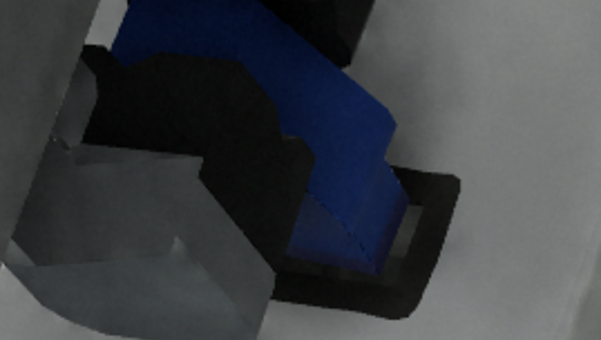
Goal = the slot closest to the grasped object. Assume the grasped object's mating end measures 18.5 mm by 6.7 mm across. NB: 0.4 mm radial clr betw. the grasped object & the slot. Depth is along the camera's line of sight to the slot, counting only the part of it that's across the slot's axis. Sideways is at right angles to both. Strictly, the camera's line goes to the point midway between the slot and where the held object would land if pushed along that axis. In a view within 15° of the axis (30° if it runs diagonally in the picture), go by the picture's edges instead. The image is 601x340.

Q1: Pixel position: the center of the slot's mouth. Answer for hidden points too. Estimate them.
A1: (299, 227)
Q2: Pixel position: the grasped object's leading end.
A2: (285, 213)
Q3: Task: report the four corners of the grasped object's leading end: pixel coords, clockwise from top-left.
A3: (193, 151), (411, 199), (379, 276), (161, 227)
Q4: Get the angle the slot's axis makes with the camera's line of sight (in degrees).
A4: 38°
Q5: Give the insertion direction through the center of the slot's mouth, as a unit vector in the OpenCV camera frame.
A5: [0.34, 0.46, 0.82]
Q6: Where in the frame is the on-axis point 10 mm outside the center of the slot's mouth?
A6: (247, 163)
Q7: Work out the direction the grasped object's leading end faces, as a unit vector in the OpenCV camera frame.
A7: [0.25, 0.45, 0.86]
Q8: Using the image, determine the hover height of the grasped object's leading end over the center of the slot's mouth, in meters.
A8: 0.0031 m
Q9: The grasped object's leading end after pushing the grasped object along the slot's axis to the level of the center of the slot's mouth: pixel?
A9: (301, 233)
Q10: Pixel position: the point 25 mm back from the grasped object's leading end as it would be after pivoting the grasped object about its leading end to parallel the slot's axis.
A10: (151, 47)
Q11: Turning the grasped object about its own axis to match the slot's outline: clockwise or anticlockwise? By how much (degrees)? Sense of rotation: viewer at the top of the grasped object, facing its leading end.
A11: anticlockwise, 1°
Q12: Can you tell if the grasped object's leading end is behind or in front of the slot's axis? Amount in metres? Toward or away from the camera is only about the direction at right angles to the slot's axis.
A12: in front, 0.0005 m
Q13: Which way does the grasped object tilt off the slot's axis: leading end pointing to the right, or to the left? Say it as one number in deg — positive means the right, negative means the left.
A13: -4
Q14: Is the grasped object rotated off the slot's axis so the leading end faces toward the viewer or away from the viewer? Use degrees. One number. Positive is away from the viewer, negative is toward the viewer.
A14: 5
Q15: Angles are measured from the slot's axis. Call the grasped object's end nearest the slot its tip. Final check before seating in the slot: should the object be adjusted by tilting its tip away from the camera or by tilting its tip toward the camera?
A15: It should be adjusted by tilting its tip 5° toward the camera.
